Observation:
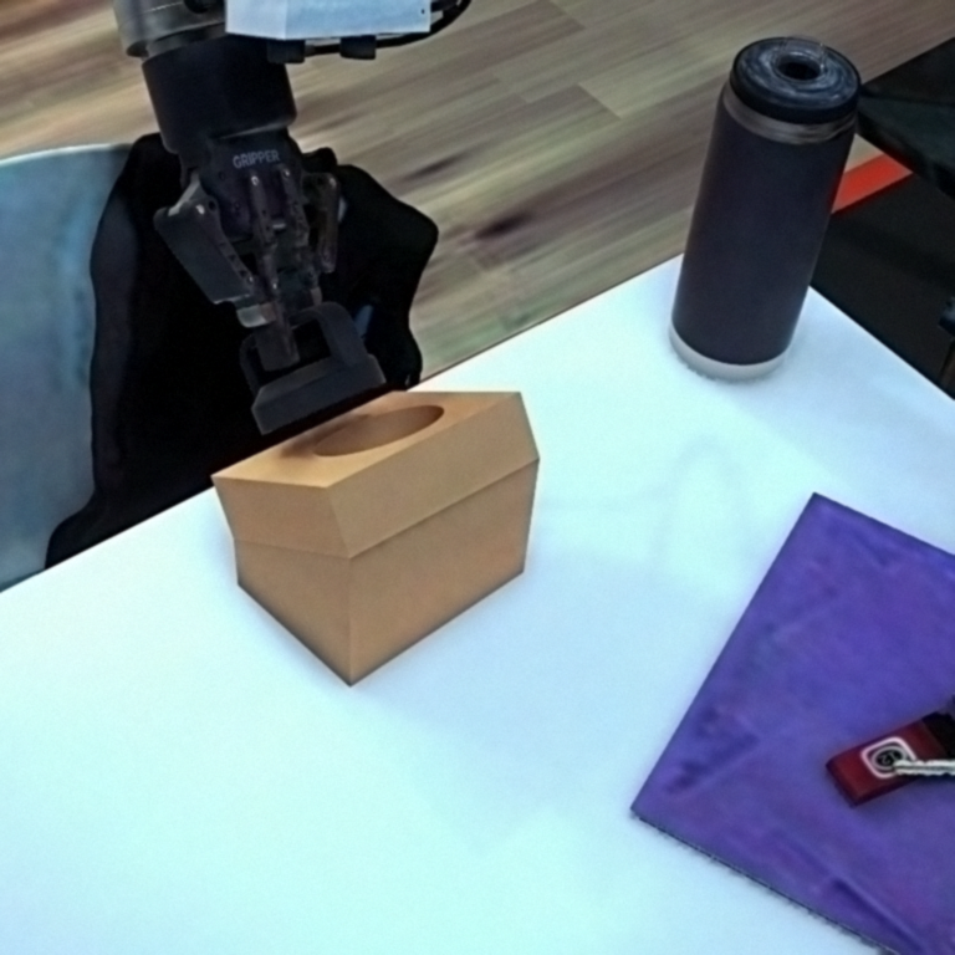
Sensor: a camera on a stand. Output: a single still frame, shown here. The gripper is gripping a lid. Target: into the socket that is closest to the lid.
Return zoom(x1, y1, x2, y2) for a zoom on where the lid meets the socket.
zoom(140, 160, 520, 540)
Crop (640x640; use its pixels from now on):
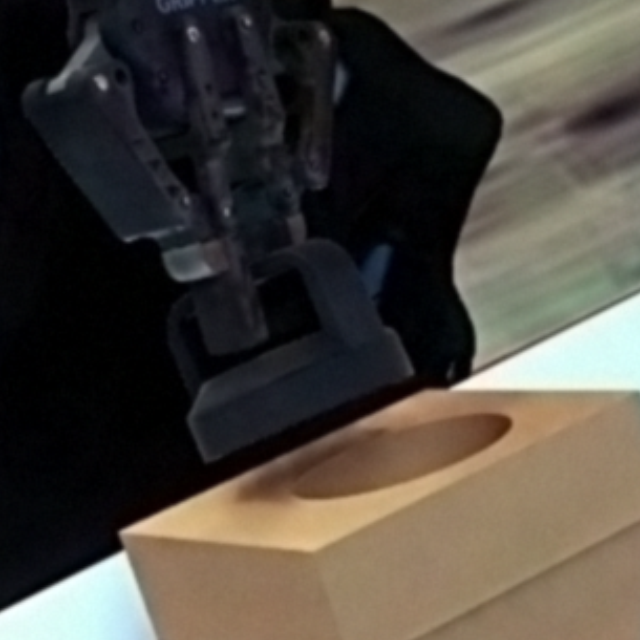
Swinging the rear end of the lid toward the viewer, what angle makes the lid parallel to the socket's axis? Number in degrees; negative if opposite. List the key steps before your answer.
If it were straight, the lid would be seen about 79° from end-on
It's seen about 90° from end-on
Its rear end leans 90 - 79 = 11° away from the viewer, so its leading end points toward the viewer
Final answer: 11
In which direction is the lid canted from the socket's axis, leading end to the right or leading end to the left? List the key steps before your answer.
Leading end at (310, 418)
30 mm back along its center line: (273, 334)
If it were straight, that would be at (281, 333)
The difference has a component of 8.4 px to the left
At about 3.04 px/mm, that's 8.4 / 3.04 = 2.8 mm
Its rear end leans asin(2.8 / 30) = 5° that way, so its leading end points to the right
Final answer: right
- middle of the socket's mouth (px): (401, 455)
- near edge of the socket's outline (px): (411, 480)
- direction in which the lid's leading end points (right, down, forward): [0.39, 0.92, 0.08]
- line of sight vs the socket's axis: 77°
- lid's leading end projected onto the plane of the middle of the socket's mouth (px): (327, 468)
